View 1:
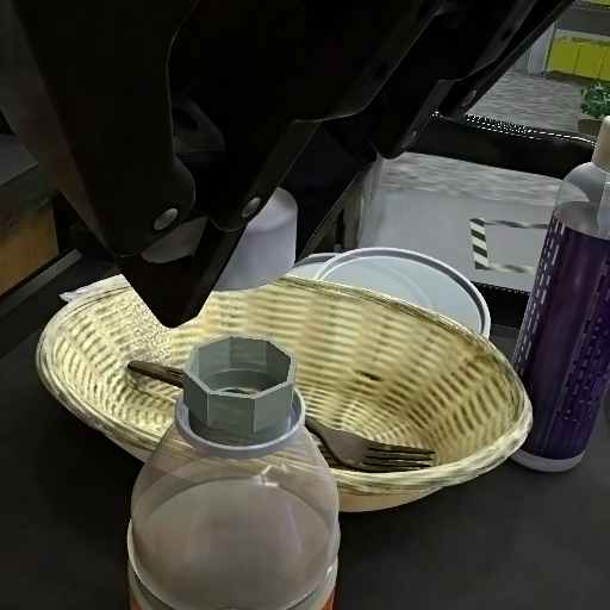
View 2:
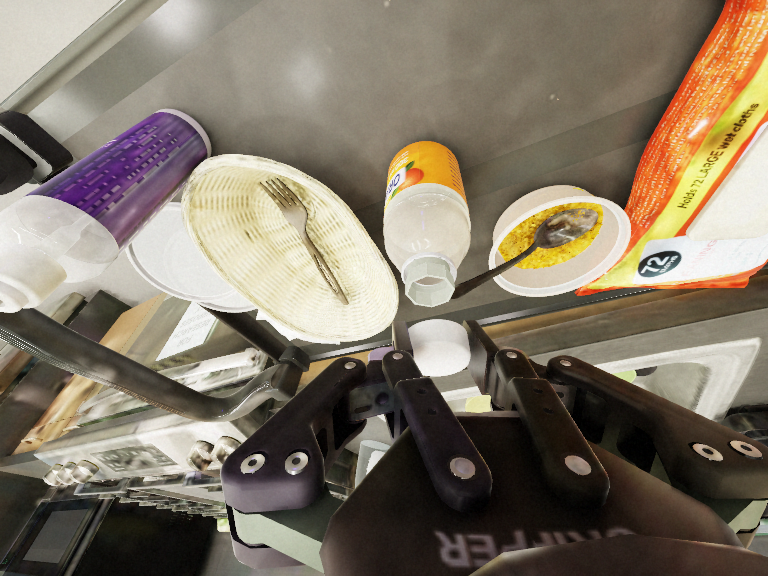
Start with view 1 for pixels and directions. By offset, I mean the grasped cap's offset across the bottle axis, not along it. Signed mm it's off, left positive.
5.1 mm
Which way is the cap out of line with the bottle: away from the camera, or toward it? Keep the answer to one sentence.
It is out of line away from the camera.
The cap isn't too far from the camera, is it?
Yes, it is.
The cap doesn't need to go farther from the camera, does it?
No, it doesn't.
